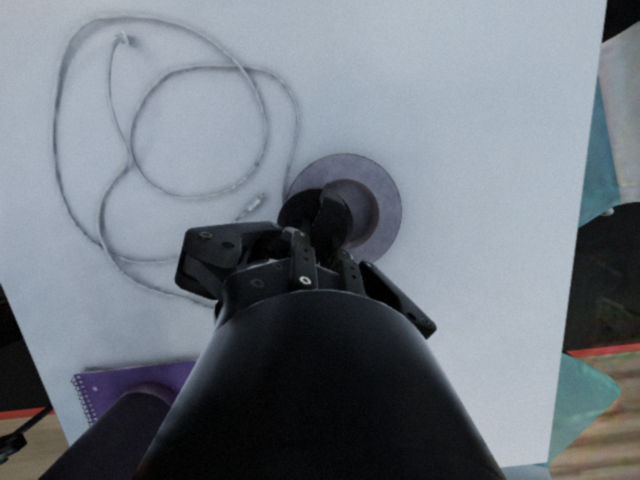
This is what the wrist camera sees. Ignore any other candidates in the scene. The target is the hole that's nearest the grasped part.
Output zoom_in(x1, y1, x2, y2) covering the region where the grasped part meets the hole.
zoom_in(230, 150, 420, 340)
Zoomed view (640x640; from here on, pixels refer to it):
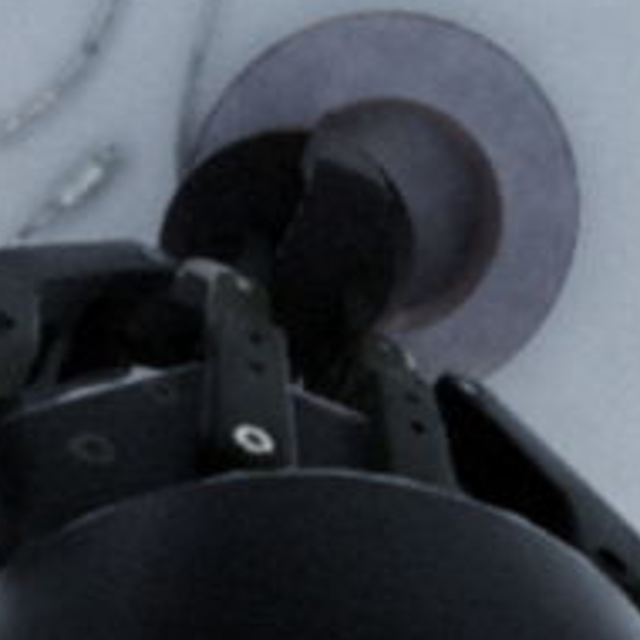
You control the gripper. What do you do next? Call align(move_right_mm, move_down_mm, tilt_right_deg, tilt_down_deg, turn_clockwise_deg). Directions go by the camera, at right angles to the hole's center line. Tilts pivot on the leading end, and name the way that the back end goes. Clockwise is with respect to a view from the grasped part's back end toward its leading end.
align(30.7, -7.6, 0, -11, 0)
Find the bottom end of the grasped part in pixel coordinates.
[287, 247]
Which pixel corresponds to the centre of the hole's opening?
[382, 221]
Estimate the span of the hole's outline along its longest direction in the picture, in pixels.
244 px
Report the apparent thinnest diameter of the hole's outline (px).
235 px
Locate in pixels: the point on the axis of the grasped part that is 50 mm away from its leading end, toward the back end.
[288, 309]
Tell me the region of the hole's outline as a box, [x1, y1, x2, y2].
[261, 97, 501, 336]
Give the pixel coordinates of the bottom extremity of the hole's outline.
[379, 339]
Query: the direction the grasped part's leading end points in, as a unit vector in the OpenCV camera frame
[-0.03, -0.38, 0.92]
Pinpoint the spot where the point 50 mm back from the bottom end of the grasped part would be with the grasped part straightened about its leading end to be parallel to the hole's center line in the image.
[286, 270]
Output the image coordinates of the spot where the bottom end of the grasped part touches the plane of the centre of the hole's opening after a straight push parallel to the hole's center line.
[287, 245]
